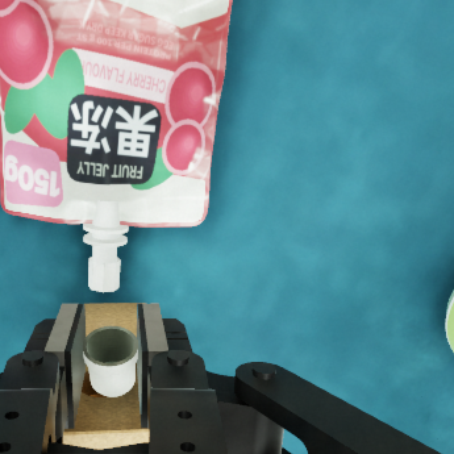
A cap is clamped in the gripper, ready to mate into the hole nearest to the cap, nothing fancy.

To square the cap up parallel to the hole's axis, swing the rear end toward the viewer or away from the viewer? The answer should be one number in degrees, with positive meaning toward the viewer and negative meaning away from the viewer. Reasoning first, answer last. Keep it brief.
If it were straight, the cap would be seen about 57° from end-on
It's seen about 40° from end-on
Its rear end leans 57 - 40 = 17° toward the viewer, so its leading end points away from the viewer
Final answer: -17
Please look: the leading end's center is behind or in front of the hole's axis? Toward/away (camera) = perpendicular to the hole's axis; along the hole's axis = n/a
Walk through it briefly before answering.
Leading end at (113, 382), hole at (101, 382)
Gap along the axis ≈ 1.9 mm
Pushed straight in, it lands at (113, 387)
Its miss has a component of 4.5 px toward the viewer
Scale that way ≈ 1.69 px/mm
Offset = 4.5 / 1.69 = 2.7 mm
Final answer: In front
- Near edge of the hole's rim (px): (100, 397)
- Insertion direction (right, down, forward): [-0.03, 0.91, 0.40]
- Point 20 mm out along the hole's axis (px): (102, 327)
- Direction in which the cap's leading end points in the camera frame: [0.04, 0.75, 0.65]
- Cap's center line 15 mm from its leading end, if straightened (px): (114, 340)
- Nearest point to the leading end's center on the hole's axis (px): (101, 377)
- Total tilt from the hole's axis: 18°
